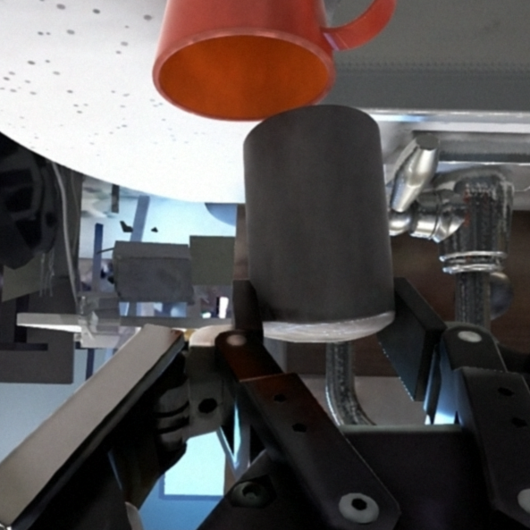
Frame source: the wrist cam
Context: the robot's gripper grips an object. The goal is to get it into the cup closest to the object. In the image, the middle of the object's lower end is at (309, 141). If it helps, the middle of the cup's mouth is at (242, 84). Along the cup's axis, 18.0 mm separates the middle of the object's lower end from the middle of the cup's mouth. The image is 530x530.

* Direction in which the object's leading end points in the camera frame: [-0.03, -0.98, 0.21]

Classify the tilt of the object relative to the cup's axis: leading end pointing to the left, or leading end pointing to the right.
Left

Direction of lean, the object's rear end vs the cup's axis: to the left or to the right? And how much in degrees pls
4° right
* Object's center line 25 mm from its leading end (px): (315, 214)
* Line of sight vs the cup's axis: 63°
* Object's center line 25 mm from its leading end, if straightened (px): (308, 218)

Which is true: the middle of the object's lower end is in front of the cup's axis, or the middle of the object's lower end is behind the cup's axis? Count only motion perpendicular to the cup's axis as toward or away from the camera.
Behind

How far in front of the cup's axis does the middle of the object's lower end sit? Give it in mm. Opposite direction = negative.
-3.4
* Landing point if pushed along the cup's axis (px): (310, 88)
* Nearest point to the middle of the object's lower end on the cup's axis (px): (241, 138)

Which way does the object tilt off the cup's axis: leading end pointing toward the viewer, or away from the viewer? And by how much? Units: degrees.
7° away

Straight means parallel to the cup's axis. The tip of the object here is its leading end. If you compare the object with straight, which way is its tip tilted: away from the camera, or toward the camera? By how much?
Away from the camera, 7 degrees
